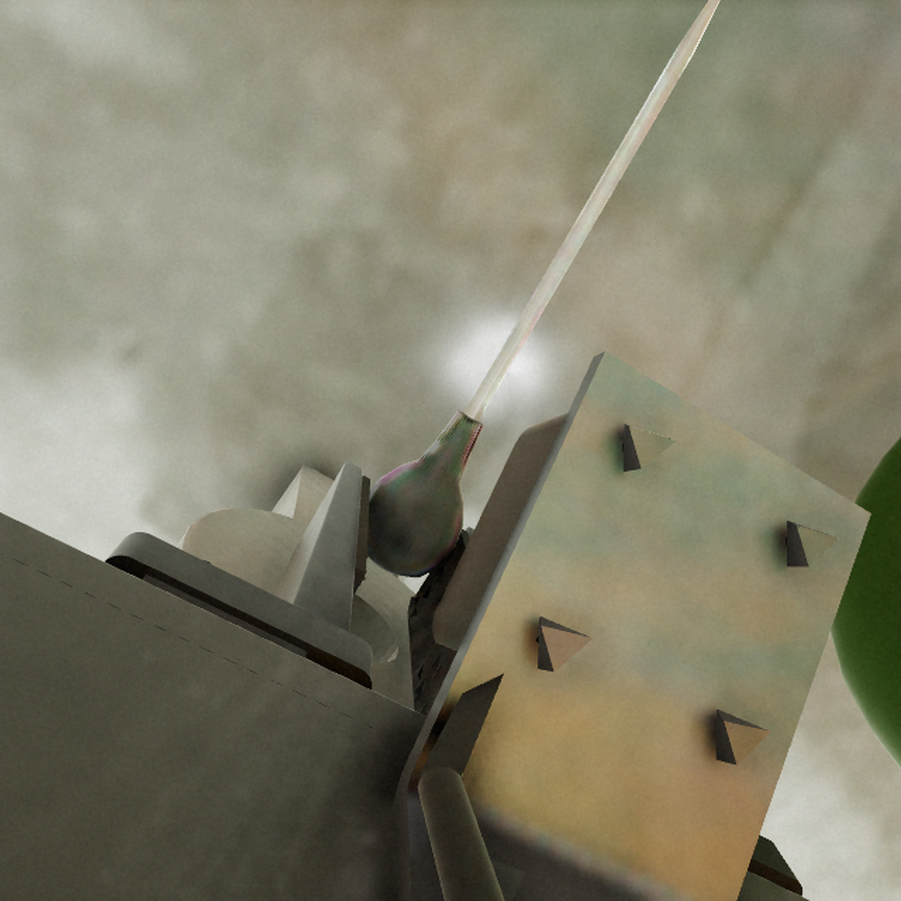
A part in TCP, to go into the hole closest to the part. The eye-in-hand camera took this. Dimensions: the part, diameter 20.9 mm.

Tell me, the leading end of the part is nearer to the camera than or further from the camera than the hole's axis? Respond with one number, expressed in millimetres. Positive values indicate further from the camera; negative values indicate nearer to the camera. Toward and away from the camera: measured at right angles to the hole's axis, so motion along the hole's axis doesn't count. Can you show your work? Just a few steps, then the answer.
Leading end at (384, 565), hole at (348, 618)
Gap along the axis ≈ 13.5 mm
Pushed straight in, it lands at (348, 614)
Its miss has a component of 3.6 px further from the camera
Scale that way ≈ 2.06 px/mm
Offset = 3.6 / 2.06 = 1.7 mm
=> 1.7
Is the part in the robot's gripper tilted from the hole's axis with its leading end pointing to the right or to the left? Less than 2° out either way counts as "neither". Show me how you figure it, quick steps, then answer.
Leading end at (384, 565)
50 mm back along its center line: (508, 353)
If it were straight, that would be at (530, 368)
The difference has a component of 26.3 px to the left
At about 5.12 px/mm, that's 26.3 / 5.12 = 5.1 mm
Its back end leans asin(5.1 / 50) = 6° that way, so its leading end points to the right
=> Right
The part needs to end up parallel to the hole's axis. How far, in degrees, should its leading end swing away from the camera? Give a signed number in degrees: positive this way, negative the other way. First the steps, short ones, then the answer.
If it were straight, the part would be seen about 70° from end-on
It's seen about 72° from end-on
Its back end leans 72 - 70 = 2° further from the camera, so its leading end points nearer to the camera
=> 2
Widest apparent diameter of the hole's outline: 122 px
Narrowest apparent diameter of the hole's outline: 52 px
